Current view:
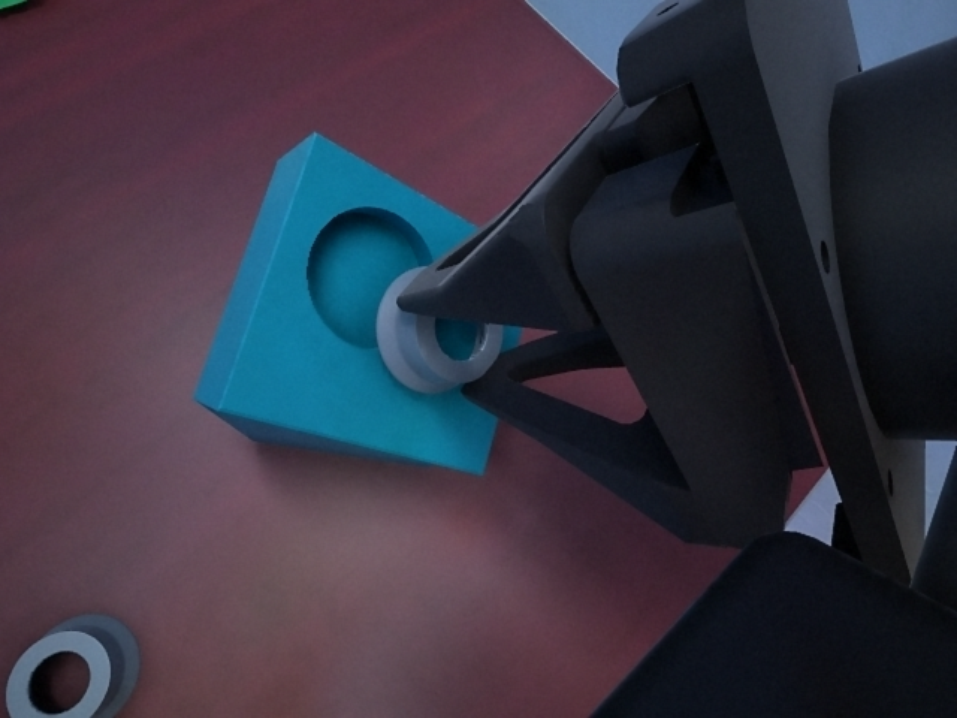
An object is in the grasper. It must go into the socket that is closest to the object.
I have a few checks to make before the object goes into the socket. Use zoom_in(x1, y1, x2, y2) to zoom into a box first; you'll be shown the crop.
zoom_in(190, 110, 560, 480)
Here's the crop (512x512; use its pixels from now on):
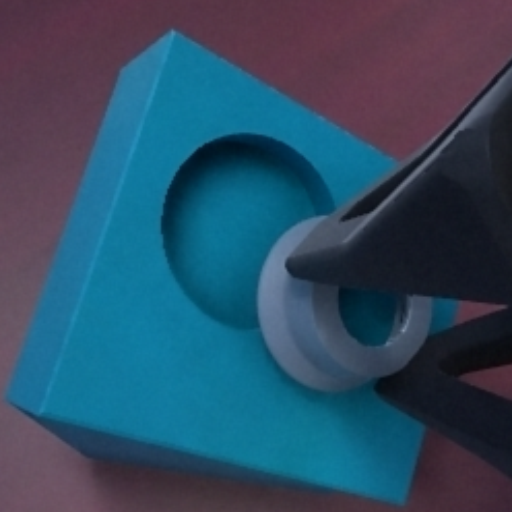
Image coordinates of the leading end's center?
(334, 304)
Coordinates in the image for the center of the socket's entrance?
(257, 233)
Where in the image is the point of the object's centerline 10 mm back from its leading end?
(361, 302)
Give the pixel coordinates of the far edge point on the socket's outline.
(340, 229)
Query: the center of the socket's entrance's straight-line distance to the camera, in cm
16.5 cm
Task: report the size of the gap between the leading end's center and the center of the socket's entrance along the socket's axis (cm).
0.3
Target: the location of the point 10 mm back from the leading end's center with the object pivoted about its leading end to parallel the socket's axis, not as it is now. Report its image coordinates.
(359, 303)
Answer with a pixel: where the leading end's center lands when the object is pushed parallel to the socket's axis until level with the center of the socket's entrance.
(326, 304)
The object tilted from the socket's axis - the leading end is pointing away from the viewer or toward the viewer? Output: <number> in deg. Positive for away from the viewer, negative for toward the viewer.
-2
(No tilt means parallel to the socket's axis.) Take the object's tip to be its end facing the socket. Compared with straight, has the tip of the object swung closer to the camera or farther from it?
closer
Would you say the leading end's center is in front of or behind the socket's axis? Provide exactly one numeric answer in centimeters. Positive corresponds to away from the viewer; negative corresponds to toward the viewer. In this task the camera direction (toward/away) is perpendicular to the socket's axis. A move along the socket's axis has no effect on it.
1.5
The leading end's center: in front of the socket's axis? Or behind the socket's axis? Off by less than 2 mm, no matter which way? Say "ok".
Behind
